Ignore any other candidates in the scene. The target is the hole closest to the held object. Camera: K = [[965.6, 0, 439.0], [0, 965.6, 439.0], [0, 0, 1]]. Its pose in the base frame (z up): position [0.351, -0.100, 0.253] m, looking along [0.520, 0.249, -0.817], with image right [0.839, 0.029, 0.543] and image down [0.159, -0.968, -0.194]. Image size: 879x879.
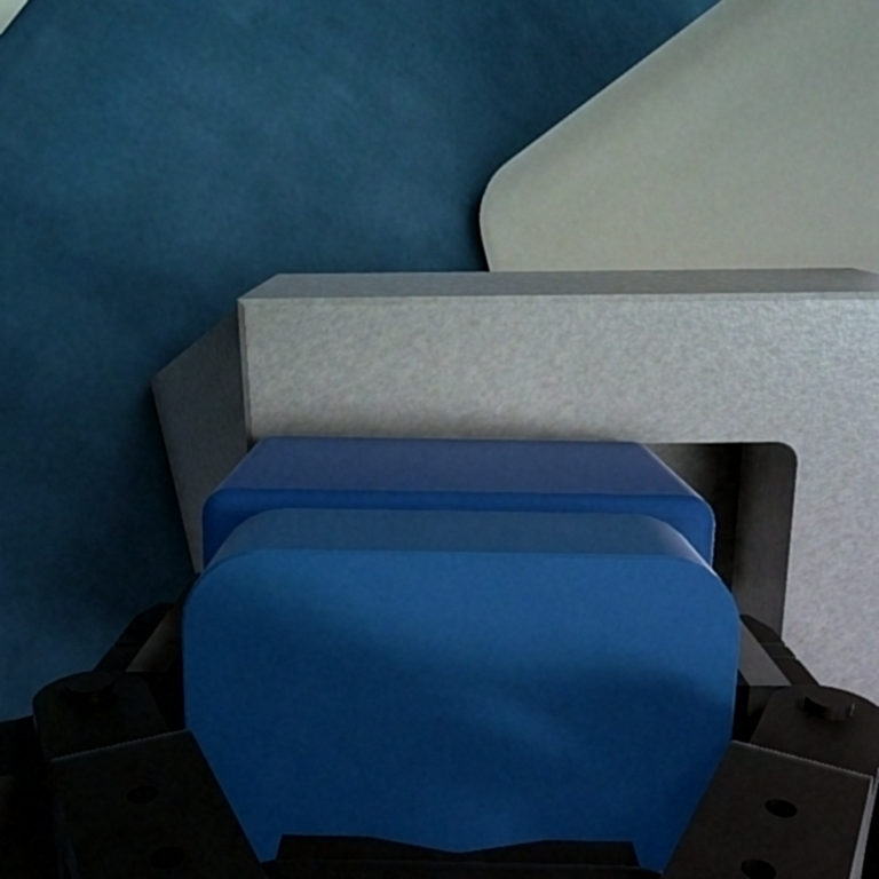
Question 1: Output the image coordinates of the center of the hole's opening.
x=585, y=633
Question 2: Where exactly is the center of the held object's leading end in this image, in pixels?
x=449, y=627
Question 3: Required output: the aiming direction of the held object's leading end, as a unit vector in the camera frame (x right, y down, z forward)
[-0.01, -0.19, 0.98]
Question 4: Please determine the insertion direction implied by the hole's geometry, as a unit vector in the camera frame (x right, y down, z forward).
[0.00, -0.26, 0.97]
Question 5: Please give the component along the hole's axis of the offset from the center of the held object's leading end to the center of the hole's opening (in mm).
3.5 mm
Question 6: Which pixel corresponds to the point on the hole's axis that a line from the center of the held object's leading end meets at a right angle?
x=588, y=642
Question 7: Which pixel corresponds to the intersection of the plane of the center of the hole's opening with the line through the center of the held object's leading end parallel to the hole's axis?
x=449, y=618
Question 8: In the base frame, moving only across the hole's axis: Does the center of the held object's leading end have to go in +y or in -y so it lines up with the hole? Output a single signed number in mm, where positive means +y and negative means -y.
-1.8
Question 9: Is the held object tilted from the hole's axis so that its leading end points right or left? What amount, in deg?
left, 1.0°
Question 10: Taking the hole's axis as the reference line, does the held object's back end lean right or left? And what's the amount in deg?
right, 1.0°
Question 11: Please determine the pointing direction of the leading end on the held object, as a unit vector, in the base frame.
[0.47, 0.43, -0.77]
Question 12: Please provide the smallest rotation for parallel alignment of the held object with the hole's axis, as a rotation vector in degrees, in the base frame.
[3, 0, 2]
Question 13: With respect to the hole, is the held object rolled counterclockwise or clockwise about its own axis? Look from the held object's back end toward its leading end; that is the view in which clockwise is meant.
clockwise
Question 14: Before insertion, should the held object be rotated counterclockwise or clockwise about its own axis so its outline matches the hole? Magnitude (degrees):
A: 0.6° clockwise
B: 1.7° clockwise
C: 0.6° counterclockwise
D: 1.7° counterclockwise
D
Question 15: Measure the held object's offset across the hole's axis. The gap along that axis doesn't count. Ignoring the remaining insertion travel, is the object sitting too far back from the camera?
No.
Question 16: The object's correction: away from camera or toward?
Away from the camera.
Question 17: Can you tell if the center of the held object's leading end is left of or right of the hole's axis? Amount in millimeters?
left, 22.7 mm
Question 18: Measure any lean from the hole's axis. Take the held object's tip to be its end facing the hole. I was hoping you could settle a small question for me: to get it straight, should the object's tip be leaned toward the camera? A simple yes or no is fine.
Yes
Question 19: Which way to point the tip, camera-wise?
Toward the camera.
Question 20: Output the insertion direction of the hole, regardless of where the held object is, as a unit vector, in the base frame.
[0.46, 0.49, -0.74]
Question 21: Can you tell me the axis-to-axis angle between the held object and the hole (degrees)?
4.0°
